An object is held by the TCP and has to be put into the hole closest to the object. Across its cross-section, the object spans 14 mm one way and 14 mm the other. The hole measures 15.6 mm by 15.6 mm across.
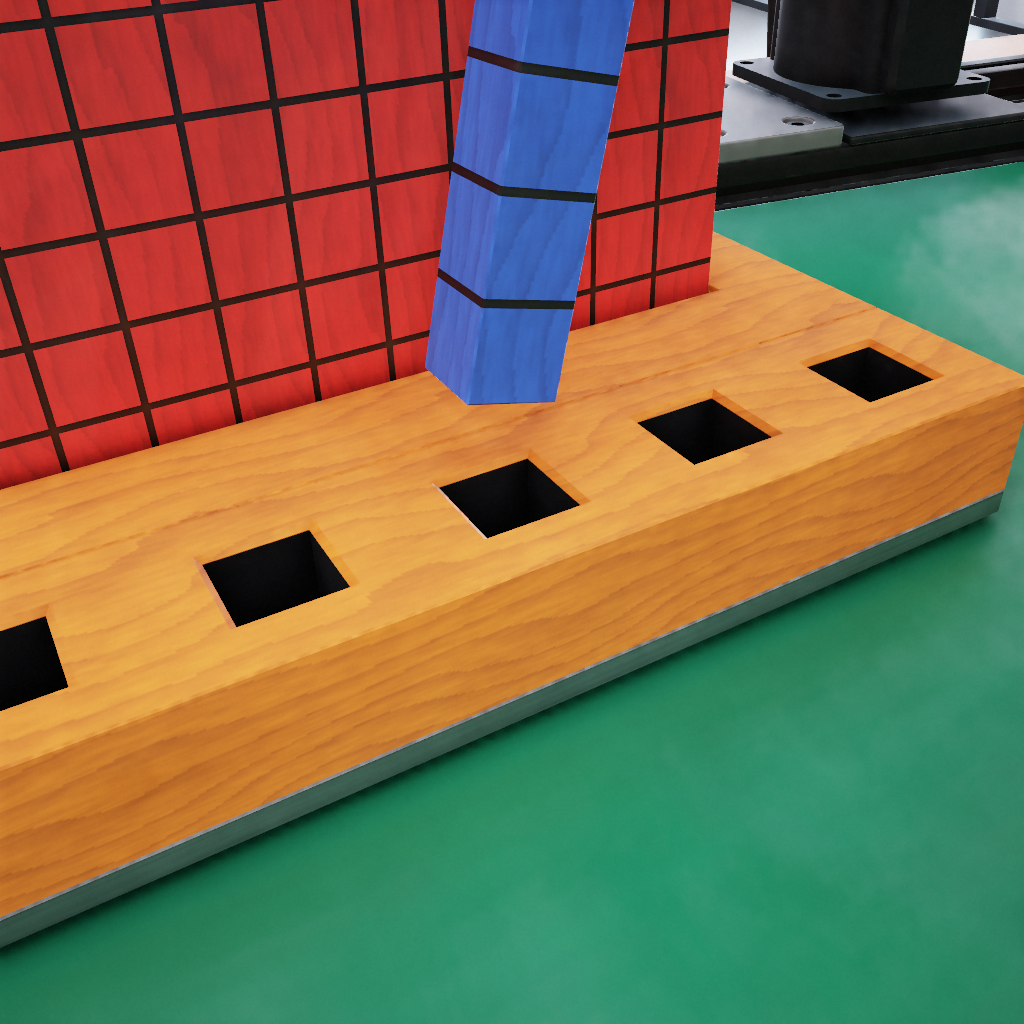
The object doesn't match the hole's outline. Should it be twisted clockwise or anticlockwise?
anticlockwise

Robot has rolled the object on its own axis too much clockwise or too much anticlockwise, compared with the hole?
clockwise

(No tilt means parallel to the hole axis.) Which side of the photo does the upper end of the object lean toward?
The right.

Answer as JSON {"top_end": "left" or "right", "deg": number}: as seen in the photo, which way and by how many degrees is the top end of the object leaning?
{"top_end": "right", "deg": 11}

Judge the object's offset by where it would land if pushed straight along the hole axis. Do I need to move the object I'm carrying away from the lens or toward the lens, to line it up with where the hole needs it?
I need to move it toward the lens.

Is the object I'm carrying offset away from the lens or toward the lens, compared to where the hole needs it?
It's offset away from the lens.

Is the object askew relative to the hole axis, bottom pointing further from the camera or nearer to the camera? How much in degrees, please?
8 degrees nearer

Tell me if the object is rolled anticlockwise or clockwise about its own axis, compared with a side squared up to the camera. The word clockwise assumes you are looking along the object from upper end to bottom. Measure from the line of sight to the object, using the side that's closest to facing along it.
Anticlockwise

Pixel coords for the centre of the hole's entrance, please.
(508, 490)

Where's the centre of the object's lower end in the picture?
(489, 385)

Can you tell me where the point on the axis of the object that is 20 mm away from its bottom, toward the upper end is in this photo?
(512, 243)

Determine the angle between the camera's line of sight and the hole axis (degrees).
56

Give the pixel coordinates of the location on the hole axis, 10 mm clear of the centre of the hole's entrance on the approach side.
(506, 432)

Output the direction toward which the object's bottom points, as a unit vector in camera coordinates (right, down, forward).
[-0.16, 0.88, 0.44]

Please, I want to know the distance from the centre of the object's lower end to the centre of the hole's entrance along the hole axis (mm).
16

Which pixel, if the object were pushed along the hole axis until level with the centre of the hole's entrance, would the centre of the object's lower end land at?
(493, 481)

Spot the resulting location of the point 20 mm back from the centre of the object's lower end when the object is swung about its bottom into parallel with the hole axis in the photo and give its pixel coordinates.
(483, 248)

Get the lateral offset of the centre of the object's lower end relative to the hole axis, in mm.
3
